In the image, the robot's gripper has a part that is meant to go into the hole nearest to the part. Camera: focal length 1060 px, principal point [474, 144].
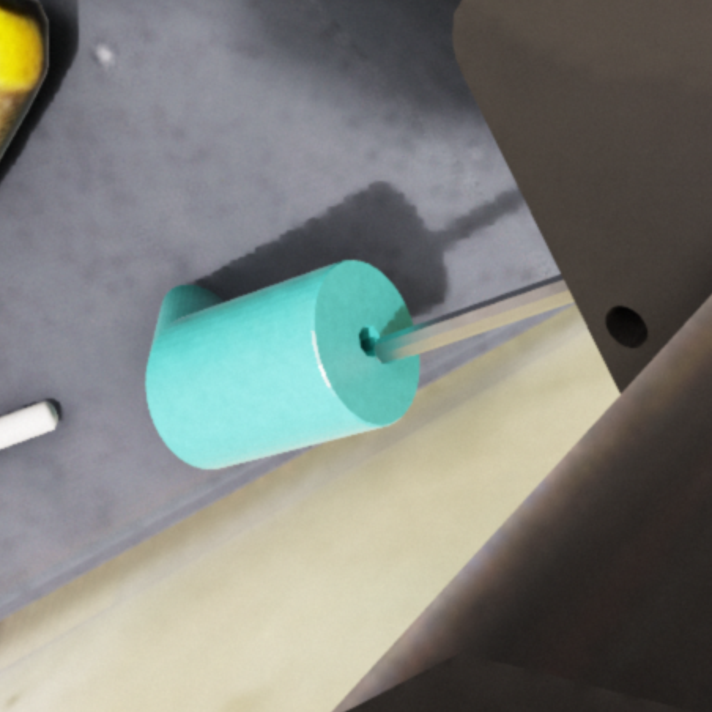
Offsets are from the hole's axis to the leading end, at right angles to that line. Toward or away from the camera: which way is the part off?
Away from the camera

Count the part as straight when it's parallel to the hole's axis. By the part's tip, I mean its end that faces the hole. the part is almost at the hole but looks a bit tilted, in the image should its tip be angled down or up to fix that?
its tip should be angled up.

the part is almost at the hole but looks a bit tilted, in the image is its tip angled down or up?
its tip is angled down.

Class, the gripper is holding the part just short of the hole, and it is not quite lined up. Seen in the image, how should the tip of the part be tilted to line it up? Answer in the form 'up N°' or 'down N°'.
up 2.3°

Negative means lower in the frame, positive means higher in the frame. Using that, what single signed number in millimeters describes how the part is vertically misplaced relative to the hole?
-2.5 mm

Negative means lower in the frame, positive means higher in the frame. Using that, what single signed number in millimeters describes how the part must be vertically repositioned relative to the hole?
+2.5 mm

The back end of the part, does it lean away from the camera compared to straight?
Yes
